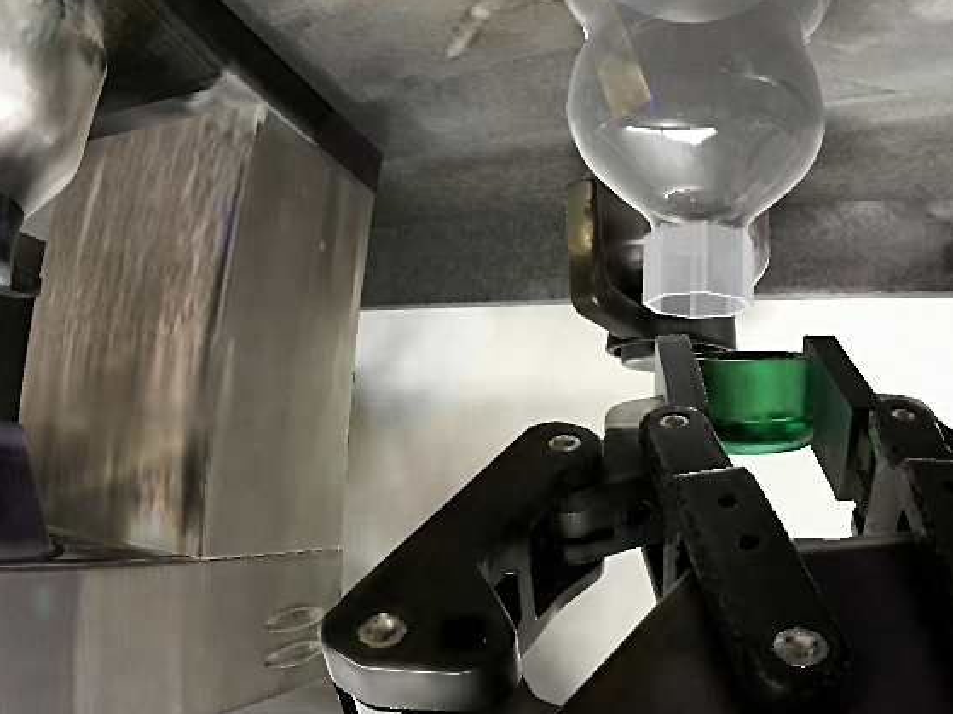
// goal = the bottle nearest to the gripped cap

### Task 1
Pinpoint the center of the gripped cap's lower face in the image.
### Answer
(748, 354)
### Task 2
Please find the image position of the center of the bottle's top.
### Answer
(698, 305)
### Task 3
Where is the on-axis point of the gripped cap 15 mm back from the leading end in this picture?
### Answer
(748, 421)
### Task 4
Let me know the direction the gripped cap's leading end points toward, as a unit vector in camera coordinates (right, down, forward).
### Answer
[-0.02, -1.00, -0.05]
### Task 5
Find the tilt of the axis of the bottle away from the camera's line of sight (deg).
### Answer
75.7°
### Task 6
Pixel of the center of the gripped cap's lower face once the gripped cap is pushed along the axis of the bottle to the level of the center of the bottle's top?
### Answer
(748, 306)
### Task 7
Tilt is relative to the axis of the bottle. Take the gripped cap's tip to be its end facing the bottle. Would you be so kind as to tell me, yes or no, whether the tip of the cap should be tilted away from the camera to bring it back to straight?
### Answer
Yes
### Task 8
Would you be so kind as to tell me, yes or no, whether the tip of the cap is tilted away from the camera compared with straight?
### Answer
No
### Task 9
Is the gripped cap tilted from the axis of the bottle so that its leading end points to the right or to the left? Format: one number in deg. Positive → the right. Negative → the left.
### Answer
-1.3
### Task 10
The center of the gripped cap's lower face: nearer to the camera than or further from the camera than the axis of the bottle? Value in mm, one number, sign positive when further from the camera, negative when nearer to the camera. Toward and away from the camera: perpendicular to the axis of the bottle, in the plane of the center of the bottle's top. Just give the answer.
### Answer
-0.1
